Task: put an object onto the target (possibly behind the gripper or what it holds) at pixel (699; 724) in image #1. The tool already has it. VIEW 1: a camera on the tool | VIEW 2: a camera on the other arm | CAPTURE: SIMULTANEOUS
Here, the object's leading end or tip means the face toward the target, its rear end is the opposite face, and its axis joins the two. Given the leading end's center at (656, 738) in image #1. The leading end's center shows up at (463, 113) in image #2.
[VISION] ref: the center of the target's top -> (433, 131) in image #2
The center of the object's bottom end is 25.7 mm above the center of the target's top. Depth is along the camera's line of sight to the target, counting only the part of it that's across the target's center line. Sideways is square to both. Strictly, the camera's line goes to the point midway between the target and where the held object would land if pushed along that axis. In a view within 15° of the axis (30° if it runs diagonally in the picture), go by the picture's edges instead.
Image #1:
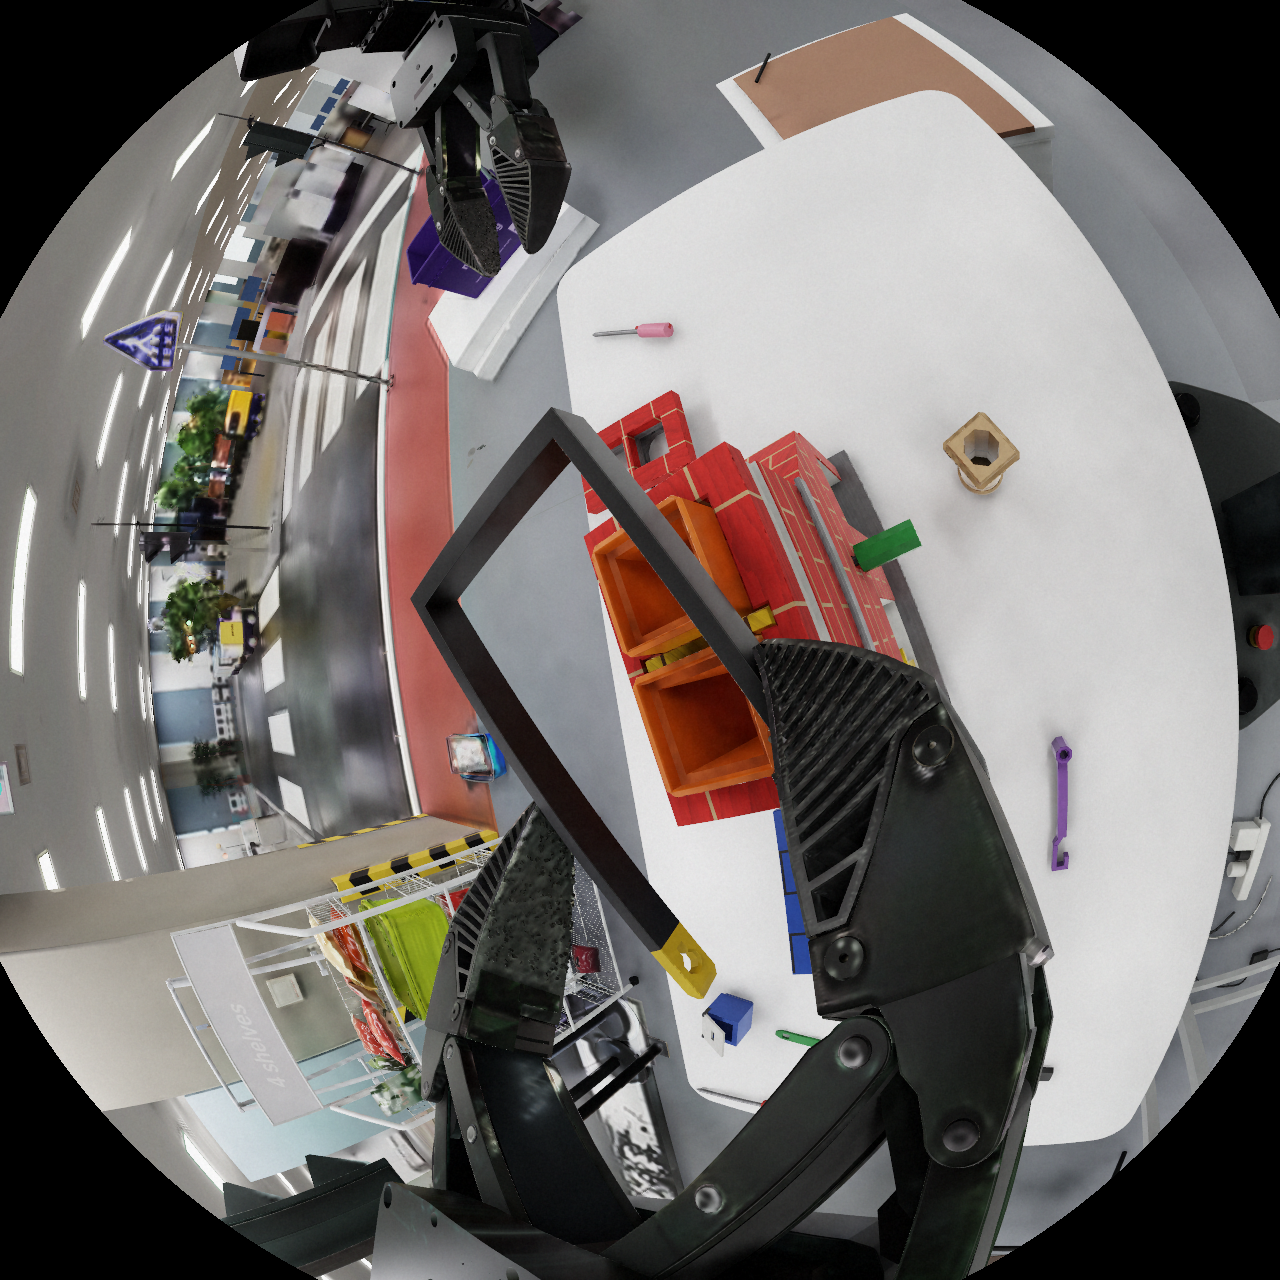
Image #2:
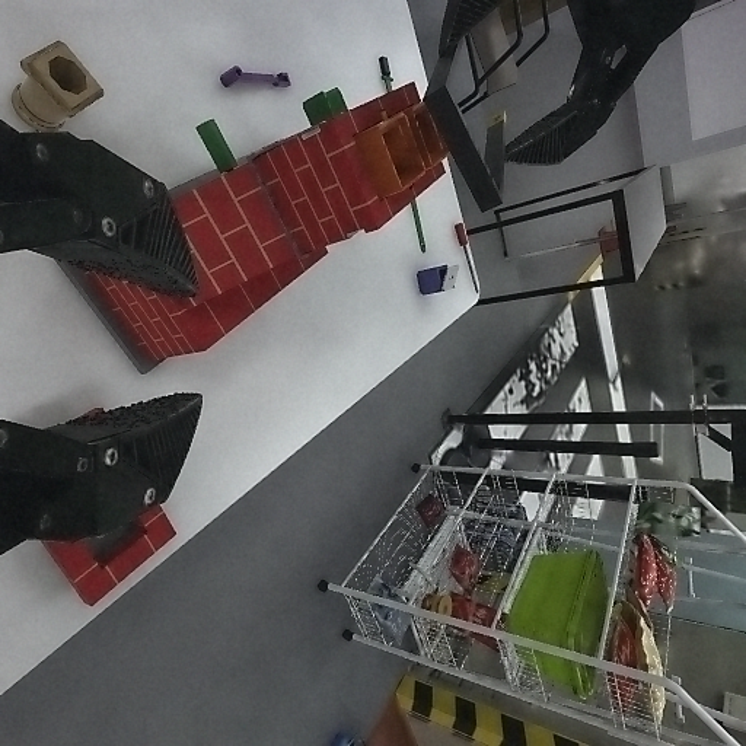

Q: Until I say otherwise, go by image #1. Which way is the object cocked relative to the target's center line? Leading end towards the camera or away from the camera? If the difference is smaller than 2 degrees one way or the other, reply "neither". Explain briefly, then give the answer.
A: Leading end at (656, 738)
10 mm back along its center line: (638, 752)
If it were straight, that would be at (632, 746)
The difference has a component of 3.0 px towards the camera
At about 3.08 px/mm, that's 3.0 / 3.08 = 1.0 mm
Its rear end leans asin(1.0 / 10) = 6° that way, so its leading end points away from the camera
Final answer: Away
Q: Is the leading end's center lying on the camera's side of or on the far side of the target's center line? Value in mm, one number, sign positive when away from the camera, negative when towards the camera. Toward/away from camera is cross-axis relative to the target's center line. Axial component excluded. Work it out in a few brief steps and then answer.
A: Image #1: leading end at (656, 738), target at (699, 724)
Image #2: leading end at (463, 113), target at (433, 131)
Let g be the gap along the axis, d the offset away from image #1's camera, and s the offset downward in image #1
s ≈ -0.5 mm
In image #1 it looks 11.8 mm out along the axis: 0.55 g + 0.84 d = 11.8
In image #2 it looks 22.9 mm out along the axis: 0.9 g + 0.05 d + 0.43 s = 22.9
Solving: g = 25.8 mm, d = -2.9 mm
Final answer: -2.9
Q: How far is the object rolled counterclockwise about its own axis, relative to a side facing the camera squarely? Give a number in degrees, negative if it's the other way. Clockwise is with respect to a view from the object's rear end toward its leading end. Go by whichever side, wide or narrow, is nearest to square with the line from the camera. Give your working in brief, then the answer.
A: Across its leading end, its midline runs from (501, 513) to (809, 946)
Square to the camera, that would run from (489, 530) to (830, 939)
So it's rolled about 5° clockwise
Final answer: -5
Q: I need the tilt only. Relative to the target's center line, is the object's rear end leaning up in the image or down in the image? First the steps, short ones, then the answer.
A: Leading end at (656, 738)
10 mm back along its center line: (638, 752)
If it were straight, that would be at (632, 746)
The difference has a component of 7.9 px down in the image
At about 4.05 px/mm, that's 7.9 / 4.05 = 2.0 mm
Its rear end leans asin(2.0 / 10) = 12° that way, so its leading end points up in the image
Final answer: Down
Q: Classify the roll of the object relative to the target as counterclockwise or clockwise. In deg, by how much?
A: 13 degrees counterclockwise
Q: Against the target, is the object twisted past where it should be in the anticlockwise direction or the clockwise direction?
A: anticlockwise
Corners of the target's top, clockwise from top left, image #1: (628, 680), (734, 634), (782, 774), (667, 801)
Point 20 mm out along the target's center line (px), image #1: (661, 738)
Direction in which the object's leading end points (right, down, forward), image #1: [0.46, -0.19, 0.87]
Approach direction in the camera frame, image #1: [0.61, -0.05, 0.79]
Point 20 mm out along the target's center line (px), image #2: (457, 120)
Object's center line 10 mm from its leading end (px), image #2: (477, 105)
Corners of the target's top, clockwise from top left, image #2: (410, 107), (434, 94), (453, 152), (432, 168)
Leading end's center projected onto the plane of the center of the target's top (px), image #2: (431, 127)
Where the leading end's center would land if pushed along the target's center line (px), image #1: (705, 720)
